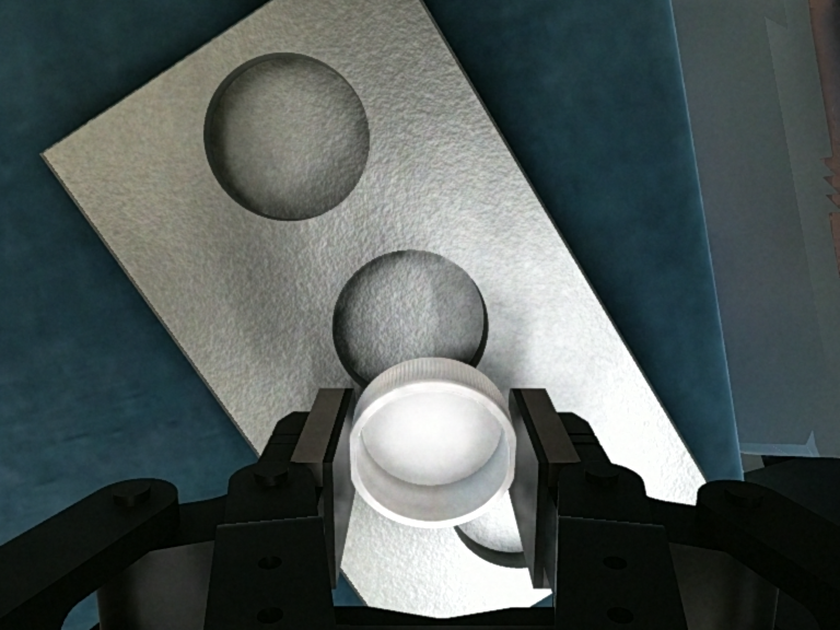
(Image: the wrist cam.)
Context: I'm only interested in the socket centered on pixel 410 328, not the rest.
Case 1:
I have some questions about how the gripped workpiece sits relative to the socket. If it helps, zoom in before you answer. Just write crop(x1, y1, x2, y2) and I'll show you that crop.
crop(140, 120, 640, 620)
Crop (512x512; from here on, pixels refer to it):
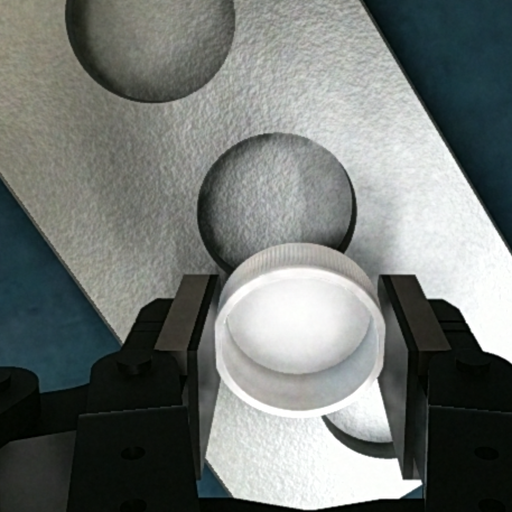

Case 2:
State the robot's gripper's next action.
Swing the gripped workpiece's tail end 3° right and 13° toward the top of the picture, pivoting on its leading end. Move the gripped workpiece 3.8 mm left and 17.7 mm toward the top of the picture. Then push it straight in.
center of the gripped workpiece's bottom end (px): [298, 309]
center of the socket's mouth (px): [277, 212]
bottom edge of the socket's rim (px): [277, 290]
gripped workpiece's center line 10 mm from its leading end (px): [299, 336]

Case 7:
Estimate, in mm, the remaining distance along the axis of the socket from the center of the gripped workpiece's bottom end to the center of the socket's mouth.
Can't tell exactly from nearly end-on: probably 2 to 19 mm. A side view would help.
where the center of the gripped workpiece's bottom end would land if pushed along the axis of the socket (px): [295, 295]
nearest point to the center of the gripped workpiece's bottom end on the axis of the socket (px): [279, 222]
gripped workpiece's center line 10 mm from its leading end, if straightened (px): [302, 326]
